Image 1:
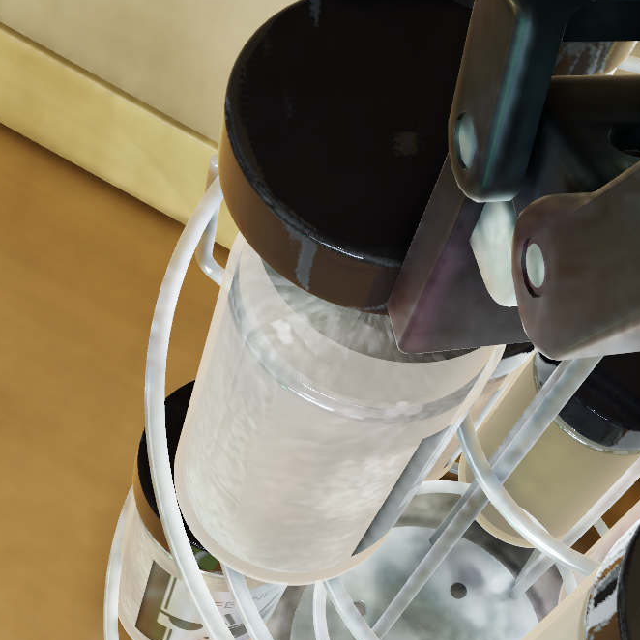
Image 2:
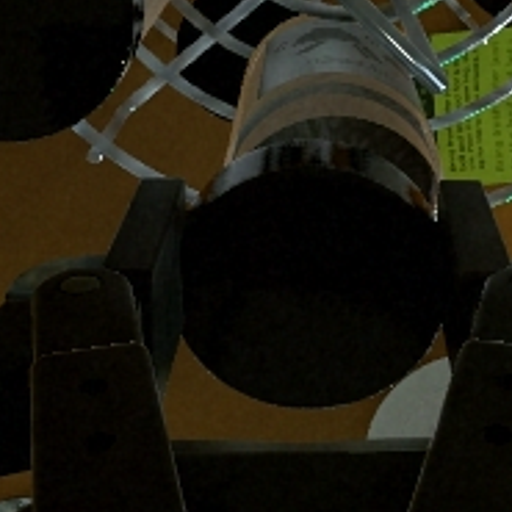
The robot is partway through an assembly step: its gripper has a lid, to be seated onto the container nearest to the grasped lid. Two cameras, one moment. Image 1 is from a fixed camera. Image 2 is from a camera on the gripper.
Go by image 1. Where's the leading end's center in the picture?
[387, 172]

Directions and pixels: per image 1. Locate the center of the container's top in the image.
[374, 287]

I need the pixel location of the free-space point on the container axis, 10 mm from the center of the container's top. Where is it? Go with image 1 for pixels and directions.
[390, 251]

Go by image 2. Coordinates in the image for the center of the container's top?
[333, 194]

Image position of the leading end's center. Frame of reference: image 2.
[310, 259]

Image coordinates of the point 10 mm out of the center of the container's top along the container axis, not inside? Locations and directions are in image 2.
[334, 214]

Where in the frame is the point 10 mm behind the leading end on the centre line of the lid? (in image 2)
[310, 289]

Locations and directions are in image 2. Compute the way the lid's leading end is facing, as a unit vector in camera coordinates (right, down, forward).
[-0.03, -0.40, 0.91]

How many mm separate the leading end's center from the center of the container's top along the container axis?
23.7 mm

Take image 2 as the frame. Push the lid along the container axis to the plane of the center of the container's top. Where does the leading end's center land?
[310, 208]

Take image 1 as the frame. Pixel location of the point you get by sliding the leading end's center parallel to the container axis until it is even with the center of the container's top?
[350, 262]

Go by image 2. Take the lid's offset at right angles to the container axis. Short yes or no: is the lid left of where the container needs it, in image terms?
Yes

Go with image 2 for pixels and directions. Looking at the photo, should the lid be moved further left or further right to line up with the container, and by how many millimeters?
Further right, 4.5 mm

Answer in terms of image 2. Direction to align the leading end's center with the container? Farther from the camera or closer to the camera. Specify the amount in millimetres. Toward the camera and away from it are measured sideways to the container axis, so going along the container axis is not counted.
closer, 2.7 mm

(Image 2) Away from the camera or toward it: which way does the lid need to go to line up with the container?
toward

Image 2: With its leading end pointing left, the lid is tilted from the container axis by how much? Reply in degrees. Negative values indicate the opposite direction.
-1

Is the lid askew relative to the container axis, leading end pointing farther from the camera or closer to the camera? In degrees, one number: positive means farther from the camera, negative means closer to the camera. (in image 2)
-4

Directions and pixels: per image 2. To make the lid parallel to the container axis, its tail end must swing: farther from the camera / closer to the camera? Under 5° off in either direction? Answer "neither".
neither
